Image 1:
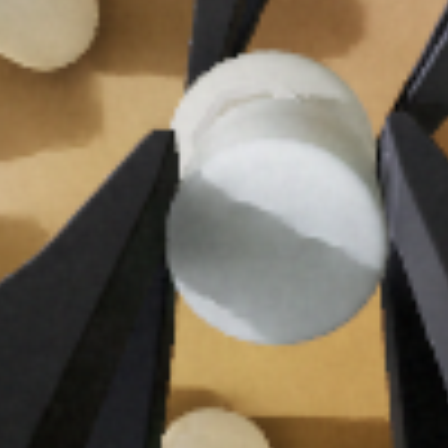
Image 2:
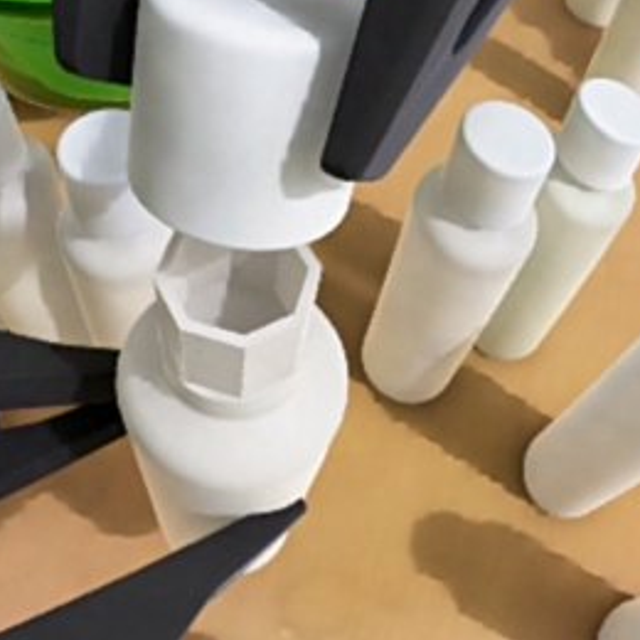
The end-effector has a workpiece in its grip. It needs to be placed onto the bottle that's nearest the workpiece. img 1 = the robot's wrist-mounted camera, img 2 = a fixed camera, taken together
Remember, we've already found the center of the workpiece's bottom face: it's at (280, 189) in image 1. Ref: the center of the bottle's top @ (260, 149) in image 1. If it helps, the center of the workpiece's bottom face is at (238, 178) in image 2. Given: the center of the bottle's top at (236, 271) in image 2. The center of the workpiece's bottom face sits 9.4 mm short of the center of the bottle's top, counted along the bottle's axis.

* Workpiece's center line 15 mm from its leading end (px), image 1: (278, 226)
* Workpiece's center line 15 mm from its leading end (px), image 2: (259, 59)
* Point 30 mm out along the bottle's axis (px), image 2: (242, 81)
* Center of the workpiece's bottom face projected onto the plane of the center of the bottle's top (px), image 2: (237, 227)
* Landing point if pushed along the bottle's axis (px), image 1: (282, 188)
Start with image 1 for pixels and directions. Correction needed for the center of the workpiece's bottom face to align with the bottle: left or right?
Left
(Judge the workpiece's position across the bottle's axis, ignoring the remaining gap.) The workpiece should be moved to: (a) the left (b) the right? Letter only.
a
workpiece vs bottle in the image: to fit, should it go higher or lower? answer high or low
high
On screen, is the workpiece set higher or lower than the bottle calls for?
lower
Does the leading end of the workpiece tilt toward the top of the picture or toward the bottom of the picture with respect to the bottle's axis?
Up
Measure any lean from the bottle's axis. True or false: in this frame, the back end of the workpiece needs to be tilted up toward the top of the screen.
True
